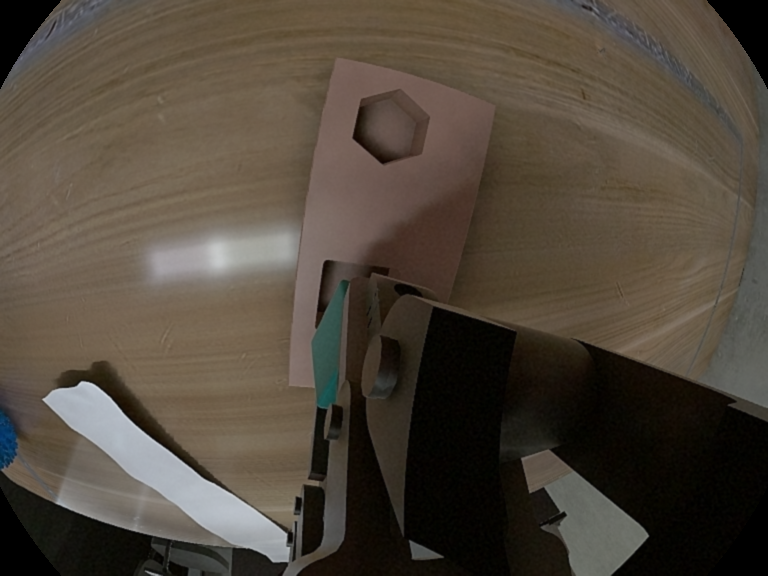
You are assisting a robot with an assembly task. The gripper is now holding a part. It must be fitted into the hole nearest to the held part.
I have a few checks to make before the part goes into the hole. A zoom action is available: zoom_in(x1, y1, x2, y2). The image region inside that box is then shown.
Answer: zoom_in(310, 250, 470, 410)
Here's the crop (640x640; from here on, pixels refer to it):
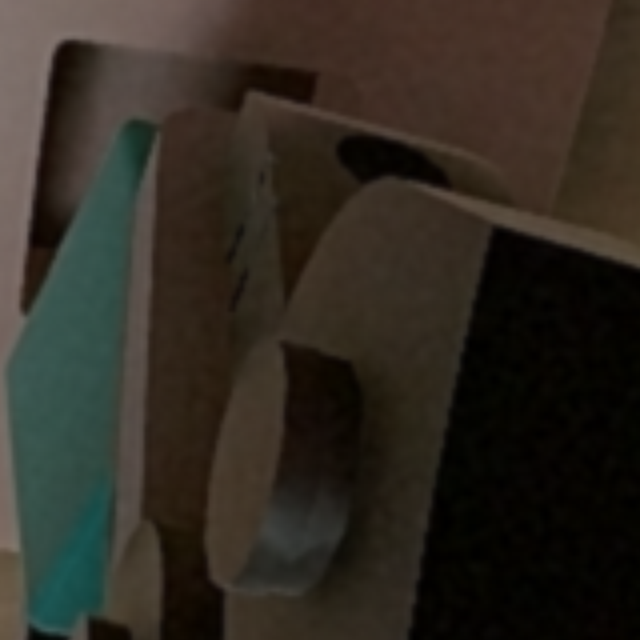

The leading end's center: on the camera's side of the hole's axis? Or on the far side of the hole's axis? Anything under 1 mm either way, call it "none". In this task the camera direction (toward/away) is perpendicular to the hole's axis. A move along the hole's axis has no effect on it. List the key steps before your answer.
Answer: Leading end at (214, 287), hole at (188, 201)
Gap along the axis ≈ 16.1 mm
Pushed straight in, it lands at (188, 203)
Its miss has a component of 1.4 px away from the camera
Scale that way ≈ 9.96 px/mm
Offset = 1.4 / 9.96 = 0.1 mm
=> none

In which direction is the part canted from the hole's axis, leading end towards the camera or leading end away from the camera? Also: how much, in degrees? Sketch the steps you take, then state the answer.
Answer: If it were straight, the part would be seen about 30° from end-on
It's seen about 42° from end-on
Its tail end leans 42 - 30 = 12° away from the camera, so its leading end points towards the camera
=> 12° towards

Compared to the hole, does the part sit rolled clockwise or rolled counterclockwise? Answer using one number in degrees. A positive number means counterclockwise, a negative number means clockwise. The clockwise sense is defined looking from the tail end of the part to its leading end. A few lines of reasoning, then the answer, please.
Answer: Across its leading end, its midline runs from (54, 247) to (357, 322)
Matched to the hole, that would run from (44, 279) to (371, 294)
So it's rolled about 13° clockwise
=> -13
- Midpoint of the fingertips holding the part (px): (236, 420)
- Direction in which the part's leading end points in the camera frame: [-0.24, -0.55, 0.80]
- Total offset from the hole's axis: 0.1 mm
